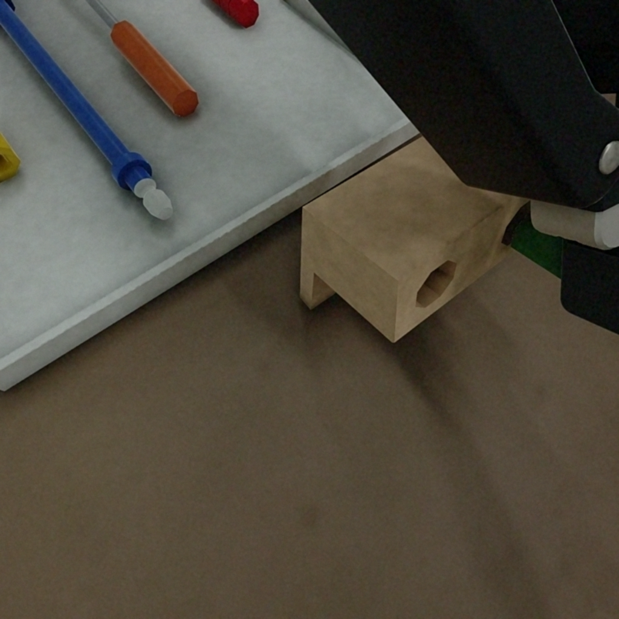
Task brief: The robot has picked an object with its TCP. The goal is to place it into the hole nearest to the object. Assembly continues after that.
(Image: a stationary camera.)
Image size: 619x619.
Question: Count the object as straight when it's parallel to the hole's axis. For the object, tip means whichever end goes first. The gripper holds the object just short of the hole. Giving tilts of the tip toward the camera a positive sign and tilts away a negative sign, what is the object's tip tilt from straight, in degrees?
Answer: -12°
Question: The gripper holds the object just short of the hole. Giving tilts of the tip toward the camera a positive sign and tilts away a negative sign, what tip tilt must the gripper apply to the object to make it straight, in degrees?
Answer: +12°
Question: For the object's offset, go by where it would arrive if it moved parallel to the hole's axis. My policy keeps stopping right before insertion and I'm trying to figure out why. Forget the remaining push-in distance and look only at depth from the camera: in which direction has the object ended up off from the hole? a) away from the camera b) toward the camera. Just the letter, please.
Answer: a
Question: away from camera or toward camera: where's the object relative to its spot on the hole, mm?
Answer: away from camera, 4 mm
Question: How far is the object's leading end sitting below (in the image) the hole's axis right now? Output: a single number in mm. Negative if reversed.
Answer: +1
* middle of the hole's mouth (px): x=520, y=222
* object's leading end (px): x=529, y=229
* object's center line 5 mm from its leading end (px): x=542, y=237
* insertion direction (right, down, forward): [-0.60, -0.59, 0.54]
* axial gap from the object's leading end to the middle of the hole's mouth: 2 mm
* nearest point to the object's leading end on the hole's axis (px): x=526, y=225
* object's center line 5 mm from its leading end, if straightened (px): x=544, y=237
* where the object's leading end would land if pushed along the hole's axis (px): x=523, y=226
